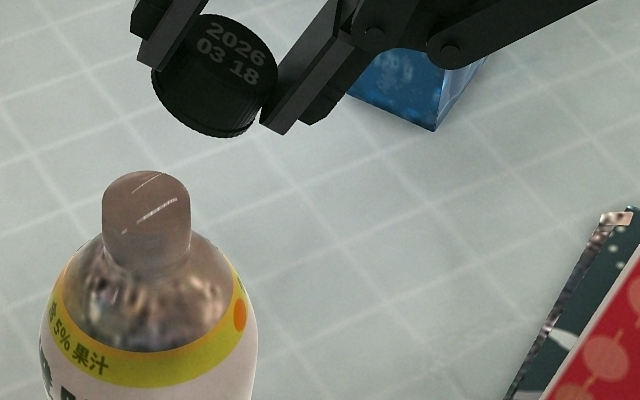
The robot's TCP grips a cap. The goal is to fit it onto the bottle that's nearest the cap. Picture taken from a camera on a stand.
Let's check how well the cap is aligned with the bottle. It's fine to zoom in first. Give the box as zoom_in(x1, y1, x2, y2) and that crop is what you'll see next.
zoom_in(0, 0, 380, 380)
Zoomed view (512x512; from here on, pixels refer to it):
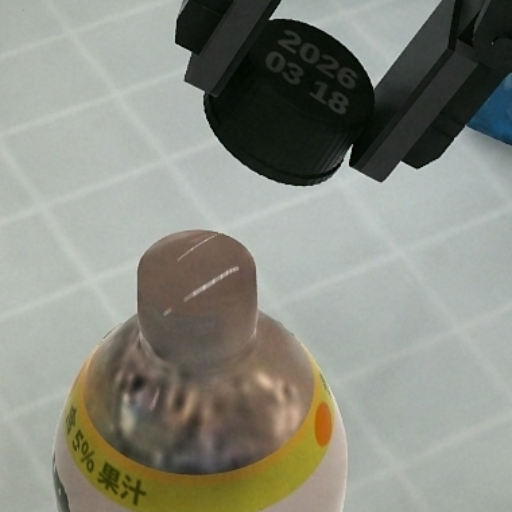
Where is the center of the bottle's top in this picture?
(196, 272)
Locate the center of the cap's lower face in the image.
(272, 126)
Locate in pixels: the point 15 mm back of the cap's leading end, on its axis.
(308, 76)
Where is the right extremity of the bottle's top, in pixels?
(257, 271)
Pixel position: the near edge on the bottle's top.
(196, 316)
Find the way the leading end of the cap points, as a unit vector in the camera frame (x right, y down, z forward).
[-0.51, 0.61, 0.61]
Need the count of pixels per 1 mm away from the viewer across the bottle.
3.5
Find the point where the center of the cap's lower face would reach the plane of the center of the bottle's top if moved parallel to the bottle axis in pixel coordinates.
(271, 271)
